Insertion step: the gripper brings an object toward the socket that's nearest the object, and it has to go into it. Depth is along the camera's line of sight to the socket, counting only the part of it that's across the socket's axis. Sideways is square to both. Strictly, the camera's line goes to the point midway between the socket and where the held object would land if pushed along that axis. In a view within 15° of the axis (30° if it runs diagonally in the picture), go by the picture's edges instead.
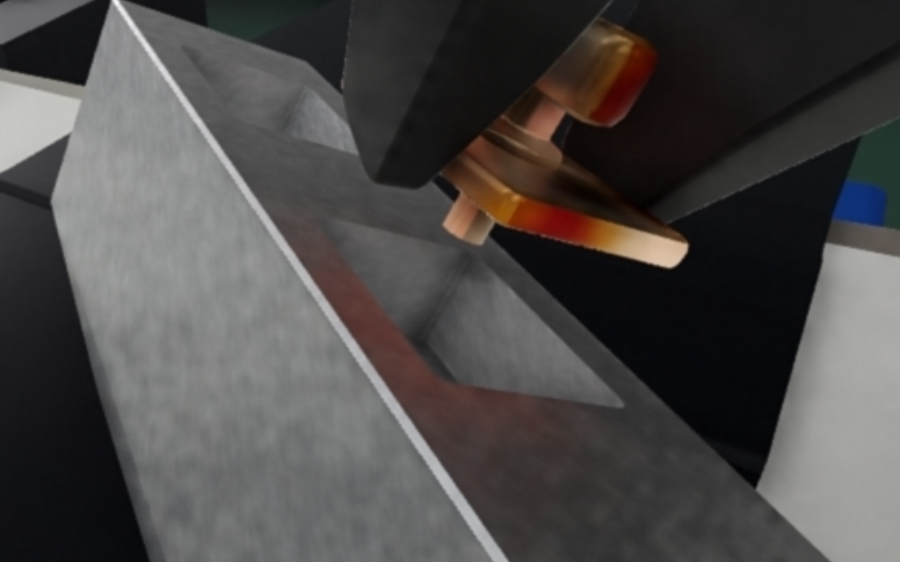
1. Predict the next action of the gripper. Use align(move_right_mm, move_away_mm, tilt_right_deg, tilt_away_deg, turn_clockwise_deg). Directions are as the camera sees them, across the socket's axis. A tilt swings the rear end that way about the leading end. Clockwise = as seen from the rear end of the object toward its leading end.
align(2.9, 1.8, 0, -1, 3)
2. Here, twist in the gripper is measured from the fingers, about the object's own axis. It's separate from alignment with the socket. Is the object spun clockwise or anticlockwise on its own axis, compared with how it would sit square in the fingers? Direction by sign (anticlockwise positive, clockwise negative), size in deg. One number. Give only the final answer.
4
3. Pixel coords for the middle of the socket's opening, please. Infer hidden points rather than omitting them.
[459, 305]
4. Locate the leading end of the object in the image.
[462, 233]
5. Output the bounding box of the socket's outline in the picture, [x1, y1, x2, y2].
[308, 212, 630, 409]
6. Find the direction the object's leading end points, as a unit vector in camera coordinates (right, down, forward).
[-0.38, 0.79, 0.48]
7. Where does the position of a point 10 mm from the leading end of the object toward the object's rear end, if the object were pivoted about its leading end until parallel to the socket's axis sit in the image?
[525, 124]
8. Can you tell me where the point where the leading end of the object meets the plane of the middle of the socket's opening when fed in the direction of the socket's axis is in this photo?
[427, 295]
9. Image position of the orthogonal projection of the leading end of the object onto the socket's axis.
[496, 244]
